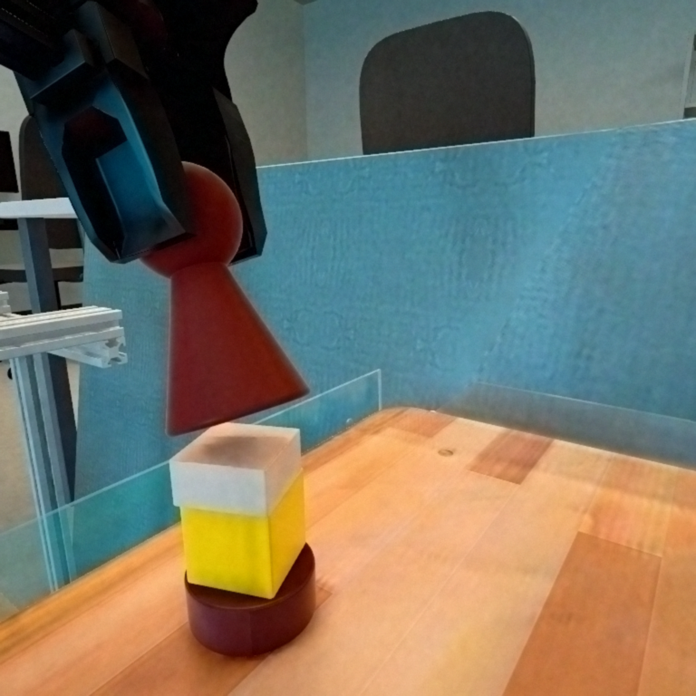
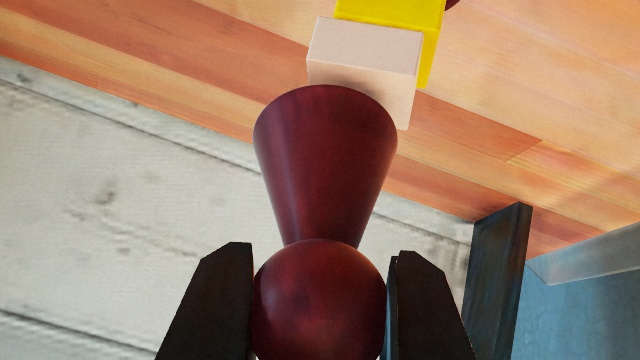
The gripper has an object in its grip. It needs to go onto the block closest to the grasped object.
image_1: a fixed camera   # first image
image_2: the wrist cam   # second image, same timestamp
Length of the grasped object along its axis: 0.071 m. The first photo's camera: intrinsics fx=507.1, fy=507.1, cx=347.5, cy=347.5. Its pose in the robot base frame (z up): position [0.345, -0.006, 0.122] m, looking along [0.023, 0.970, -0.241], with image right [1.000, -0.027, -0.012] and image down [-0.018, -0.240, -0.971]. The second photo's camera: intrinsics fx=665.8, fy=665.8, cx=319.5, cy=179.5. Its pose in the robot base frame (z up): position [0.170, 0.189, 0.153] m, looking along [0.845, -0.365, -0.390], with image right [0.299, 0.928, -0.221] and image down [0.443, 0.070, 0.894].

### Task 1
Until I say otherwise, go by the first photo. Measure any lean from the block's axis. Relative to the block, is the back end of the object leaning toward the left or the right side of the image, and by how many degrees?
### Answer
Toward the left side, 12.1 degrees
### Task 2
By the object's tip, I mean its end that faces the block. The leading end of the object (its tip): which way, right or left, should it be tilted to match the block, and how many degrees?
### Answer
Left, 12.1°
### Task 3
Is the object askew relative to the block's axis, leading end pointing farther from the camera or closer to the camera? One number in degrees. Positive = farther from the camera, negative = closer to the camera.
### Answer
-19.6
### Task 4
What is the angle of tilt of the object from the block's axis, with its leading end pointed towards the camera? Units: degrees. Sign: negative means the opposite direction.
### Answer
19.6
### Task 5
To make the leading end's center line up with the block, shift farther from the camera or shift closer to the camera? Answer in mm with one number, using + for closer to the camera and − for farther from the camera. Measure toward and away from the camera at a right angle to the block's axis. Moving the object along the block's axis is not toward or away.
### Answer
-8.8
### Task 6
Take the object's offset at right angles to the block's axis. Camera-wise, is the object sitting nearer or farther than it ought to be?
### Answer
nearer
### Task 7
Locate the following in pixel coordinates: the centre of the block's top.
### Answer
[238, 442]
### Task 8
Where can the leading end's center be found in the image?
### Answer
[241, 415]
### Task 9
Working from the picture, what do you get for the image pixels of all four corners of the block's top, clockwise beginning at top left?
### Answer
[166, 460], [217, 420], [301, 428], [265, 470]
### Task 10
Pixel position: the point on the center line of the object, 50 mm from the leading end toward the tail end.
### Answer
[190, 240]
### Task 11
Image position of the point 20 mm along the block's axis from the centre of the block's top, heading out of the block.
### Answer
[234, 377]
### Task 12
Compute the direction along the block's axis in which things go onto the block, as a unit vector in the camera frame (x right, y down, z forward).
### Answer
[0.01, 0.97, 0.24]
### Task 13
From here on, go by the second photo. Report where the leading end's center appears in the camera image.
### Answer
[325, 139]
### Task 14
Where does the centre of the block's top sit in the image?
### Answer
[359, 97]
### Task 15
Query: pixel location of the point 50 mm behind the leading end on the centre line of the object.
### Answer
[320, 293]
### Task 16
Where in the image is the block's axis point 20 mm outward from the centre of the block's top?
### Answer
[344, 162]
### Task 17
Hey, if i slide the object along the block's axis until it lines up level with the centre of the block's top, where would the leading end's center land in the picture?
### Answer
[334, 103]
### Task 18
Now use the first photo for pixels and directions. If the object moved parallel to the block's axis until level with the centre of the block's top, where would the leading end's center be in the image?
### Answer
[244, 455]
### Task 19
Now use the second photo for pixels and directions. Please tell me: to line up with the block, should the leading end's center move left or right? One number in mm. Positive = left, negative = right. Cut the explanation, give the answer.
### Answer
-6.5
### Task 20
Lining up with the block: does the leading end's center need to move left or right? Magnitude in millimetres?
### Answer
right, 6.5 mm
